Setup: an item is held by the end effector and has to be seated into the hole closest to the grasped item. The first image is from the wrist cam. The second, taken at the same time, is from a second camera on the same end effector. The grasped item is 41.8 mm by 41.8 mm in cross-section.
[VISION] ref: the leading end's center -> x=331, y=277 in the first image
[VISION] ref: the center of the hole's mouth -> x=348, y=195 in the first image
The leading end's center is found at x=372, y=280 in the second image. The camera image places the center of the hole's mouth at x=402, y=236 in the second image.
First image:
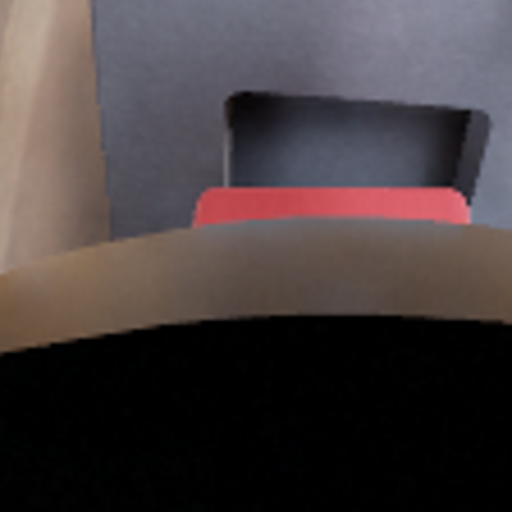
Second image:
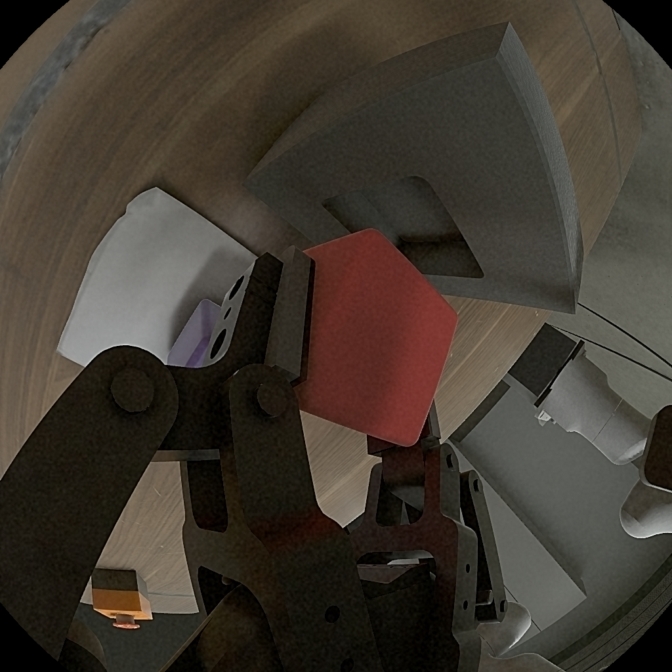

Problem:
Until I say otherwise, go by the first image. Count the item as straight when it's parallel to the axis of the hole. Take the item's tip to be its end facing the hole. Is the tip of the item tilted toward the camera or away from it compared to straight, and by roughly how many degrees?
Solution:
Away from the camera, 6°

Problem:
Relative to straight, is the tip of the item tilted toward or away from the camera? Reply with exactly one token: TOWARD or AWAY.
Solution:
AWAY

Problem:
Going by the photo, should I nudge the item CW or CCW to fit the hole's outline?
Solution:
Nudge it 5° CW.

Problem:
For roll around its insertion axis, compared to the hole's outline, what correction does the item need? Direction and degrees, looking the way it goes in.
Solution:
Clockwise 5°

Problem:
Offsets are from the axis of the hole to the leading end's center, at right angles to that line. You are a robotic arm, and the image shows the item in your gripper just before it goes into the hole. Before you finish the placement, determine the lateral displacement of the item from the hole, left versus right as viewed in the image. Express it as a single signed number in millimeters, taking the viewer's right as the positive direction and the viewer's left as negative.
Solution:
-2.9 mm

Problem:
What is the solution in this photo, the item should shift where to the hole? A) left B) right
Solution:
B

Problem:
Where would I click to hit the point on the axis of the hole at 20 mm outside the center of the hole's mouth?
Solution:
x=348, y=279

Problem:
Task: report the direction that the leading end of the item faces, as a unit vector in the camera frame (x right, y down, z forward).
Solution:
[0.02, -0.71, 0.71]

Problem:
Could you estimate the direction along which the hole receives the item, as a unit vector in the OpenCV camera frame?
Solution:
[0.03, -0.78, 0.63]

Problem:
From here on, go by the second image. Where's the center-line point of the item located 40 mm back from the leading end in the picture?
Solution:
x=319, y=405

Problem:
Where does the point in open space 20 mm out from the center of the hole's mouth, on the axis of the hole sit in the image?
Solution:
x=377, y=286

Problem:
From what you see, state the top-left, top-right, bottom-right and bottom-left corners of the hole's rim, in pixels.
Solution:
x=317, y=201, x=422, y=173, x=486, y=279, x=390, y=272

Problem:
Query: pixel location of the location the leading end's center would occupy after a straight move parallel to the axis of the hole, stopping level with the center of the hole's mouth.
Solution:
x=397, y=230

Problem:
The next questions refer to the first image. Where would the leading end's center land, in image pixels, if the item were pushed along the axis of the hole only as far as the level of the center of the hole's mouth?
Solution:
x=332, y=194

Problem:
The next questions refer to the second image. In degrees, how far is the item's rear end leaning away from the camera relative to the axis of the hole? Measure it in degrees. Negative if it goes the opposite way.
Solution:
-5

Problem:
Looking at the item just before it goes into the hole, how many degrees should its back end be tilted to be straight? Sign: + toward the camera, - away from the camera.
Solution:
-5°

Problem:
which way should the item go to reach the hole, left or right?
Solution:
right
